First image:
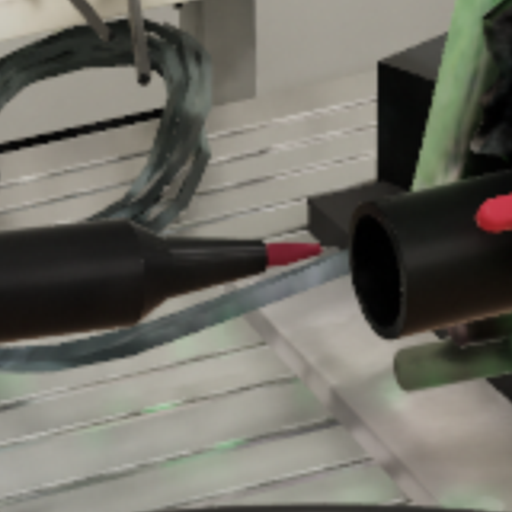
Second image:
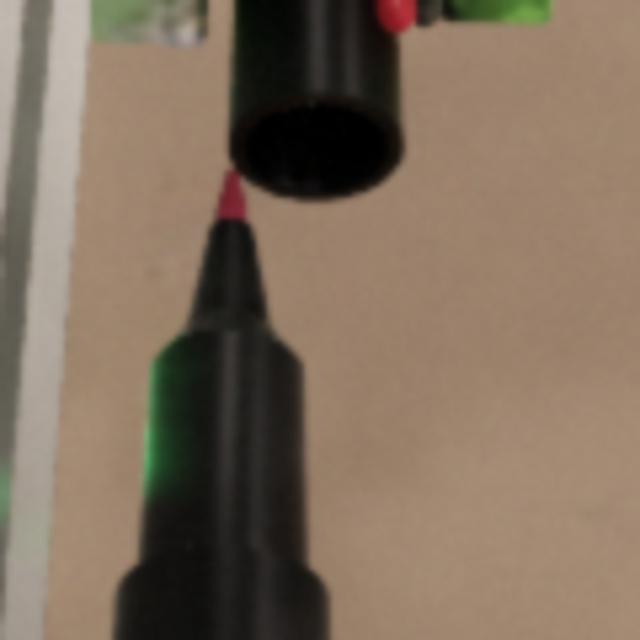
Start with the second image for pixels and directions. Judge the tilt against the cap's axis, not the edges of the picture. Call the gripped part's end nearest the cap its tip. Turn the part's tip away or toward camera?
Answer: toward
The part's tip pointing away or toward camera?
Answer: away
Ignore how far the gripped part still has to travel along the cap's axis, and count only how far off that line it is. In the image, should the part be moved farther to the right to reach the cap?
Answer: Yes
